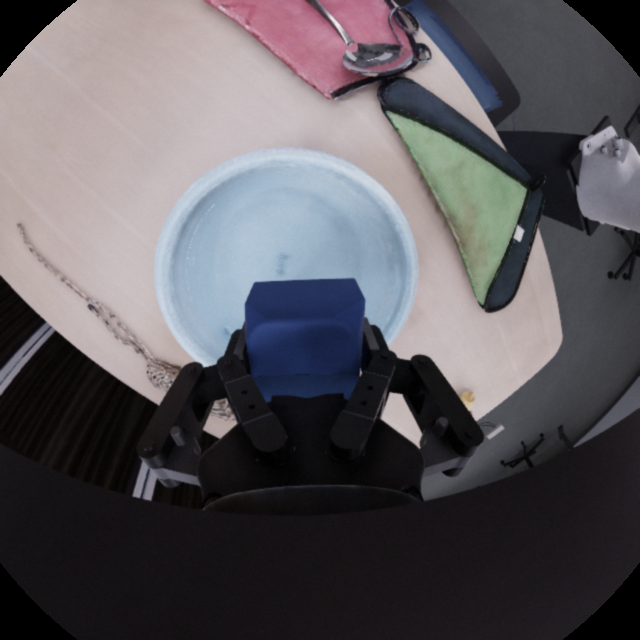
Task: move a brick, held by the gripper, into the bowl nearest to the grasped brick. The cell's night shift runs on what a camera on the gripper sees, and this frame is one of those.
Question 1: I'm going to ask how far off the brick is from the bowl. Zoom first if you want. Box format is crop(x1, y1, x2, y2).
crop(130, 70, 520, 460)
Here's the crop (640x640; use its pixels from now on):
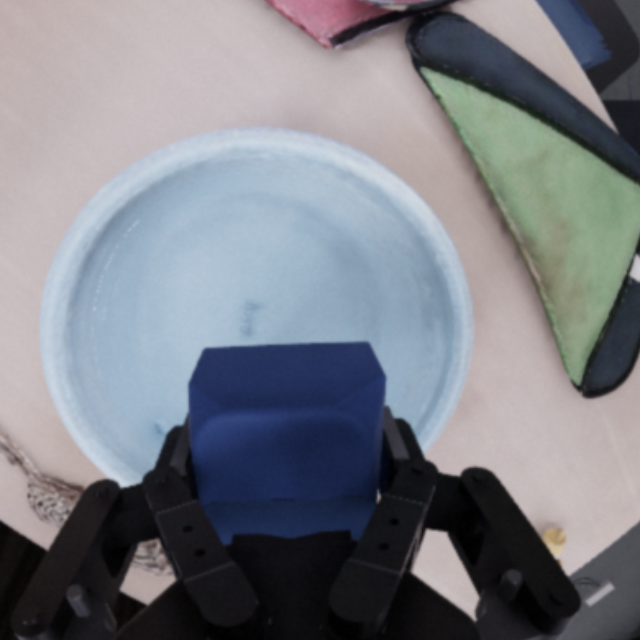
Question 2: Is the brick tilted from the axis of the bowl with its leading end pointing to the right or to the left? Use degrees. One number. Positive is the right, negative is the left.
3
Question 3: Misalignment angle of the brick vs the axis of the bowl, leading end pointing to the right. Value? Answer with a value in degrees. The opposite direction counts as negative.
3
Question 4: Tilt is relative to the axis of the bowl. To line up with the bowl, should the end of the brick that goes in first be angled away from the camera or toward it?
toward
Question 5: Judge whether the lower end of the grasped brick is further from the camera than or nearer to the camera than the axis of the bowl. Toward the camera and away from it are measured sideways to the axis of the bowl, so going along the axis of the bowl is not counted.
nearer
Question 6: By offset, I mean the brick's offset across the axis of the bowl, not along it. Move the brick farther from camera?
Yes
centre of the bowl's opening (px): (256, 359)
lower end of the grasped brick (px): (289, 418)
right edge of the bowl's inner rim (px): (443, 349)
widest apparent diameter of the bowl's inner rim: 375 px
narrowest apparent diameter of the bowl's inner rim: 346 px
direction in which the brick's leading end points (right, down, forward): [-0.06, -0.48, 0.87]
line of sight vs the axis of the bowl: 25 degrees
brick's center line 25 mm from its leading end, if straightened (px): (293, 454)
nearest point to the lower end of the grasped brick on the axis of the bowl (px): (258, 441)
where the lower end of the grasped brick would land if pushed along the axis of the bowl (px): (279, 340)
